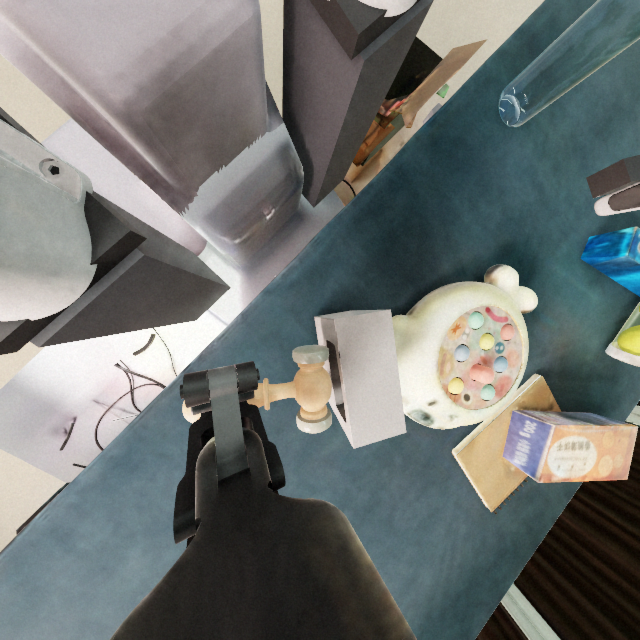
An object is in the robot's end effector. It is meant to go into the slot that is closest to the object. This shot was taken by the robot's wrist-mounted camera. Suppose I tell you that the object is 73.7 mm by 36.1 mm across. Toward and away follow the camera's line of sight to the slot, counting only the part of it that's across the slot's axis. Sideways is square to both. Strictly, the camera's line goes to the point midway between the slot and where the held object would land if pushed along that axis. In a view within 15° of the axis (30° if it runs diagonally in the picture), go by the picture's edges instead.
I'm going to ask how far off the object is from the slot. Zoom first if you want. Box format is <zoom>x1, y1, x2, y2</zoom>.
<zoom>160, 270, 400, 510</zoom>
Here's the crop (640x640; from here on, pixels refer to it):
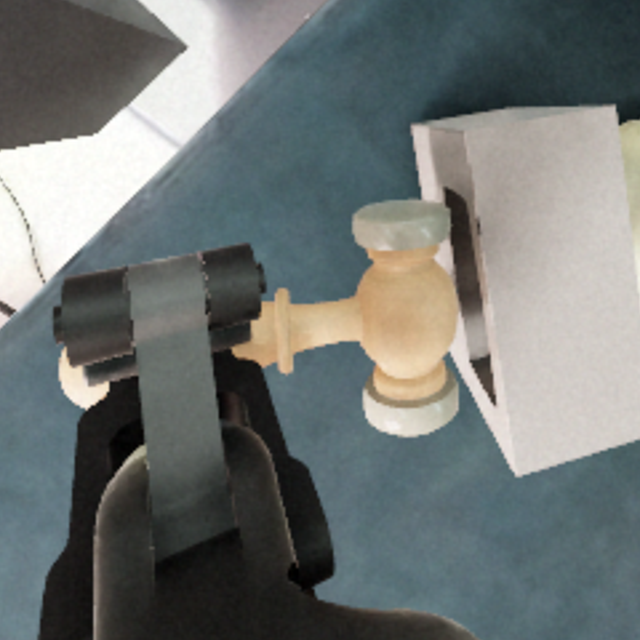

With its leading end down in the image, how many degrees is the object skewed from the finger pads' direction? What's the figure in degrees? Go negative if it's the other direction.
-0.9

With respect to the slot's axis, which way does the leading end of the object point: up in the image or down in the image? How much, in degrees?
3.6° down

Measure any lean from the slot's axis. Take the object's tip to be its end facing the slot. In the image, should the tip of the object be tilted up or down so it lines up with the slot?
up

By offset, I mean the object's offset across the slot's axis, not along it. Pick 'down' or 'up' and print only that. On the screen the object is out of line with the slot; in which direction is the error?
down

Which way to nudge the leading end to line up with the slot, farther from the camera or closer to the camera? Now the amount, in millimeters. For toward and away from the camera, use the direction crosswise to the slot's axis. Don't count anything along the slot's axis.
Unclear from this view: probably between 13.0 mm closer and 7.0 mm farther. A closer look or another angle would help.

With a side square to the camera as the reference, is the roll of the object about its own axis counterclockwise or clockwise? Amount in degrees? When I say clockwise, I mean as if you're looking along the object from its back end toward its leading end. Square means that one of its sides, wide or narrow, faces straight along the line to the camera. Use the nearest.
23.3° clockwise

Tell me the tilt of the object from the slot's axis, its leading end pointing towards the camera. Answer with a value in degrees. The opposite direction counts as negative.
-6.2

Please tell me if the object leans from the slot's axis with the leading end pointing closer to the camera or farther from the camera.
farther
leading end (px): [455, 301]
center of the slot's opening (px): [468, 290]
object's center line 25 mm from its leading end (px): [387, 312]
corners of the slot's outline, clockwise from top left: [441, 183], [467, 199], [499, 416], [468, 363]
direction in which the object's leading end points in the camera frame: [0.96, -0.07, 0.27]
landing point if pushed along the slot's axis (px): [471, 298]
